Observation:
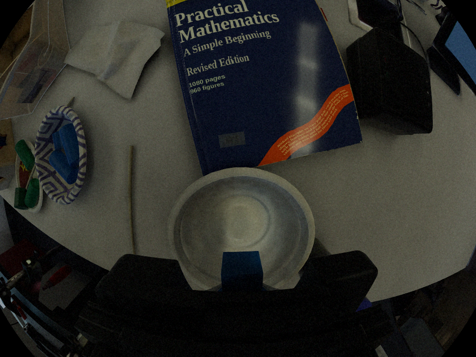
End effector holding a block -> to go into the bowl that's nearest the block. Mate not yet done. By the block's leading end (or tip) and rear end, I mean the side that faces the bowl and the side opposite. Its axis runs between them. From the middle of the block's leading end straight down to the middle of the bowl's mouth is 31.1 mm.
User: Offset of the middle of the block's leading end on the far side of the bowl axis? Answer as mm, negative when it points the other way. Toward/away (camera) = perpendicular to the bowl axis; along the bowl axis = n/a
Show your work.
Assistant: Leading end at (241, 278), bowl at (241, 244)
Gap along the axis ≈ 31.1 mm
Pushed straight in, it lands at (240, 259)
Its miss has a component of 15.1 px away from the camera
Scale that way ≈ 0.8 px/mm
Offset = 15.1 / 0.8 = 18.9 mm
Answer: +18.9

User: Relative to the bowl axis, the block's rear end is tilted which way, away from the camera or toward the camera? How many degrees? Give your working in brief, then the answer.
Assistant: If it were straight, the block would be seen about 41° from end-on
It's seen about 41° from end-on
Its rear end leans 41 - 41 = 0°
Answer: 0 degrees

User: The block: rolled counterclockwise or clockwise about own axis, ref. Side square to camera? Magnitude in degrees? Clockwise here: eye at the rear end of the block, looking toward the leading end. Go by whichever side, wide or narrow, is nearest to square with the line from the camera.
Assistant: 1 degree clockwise
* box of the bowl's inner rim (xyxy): [173, 177, 307, 292]
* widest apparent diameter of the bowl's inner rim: 134 px
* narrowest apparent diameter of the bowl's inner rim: 115 px
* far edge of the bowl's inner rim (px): (244, 292)
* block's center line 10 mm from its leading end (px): (241, 285)
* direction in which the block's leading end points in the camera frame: [-0.02, -0.19, 0.98]
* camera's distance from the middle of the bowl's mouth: 19.1 cm
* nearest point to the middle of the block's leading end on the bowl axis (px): (242, 261)
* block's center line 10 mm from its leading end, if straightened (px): (241, 285)
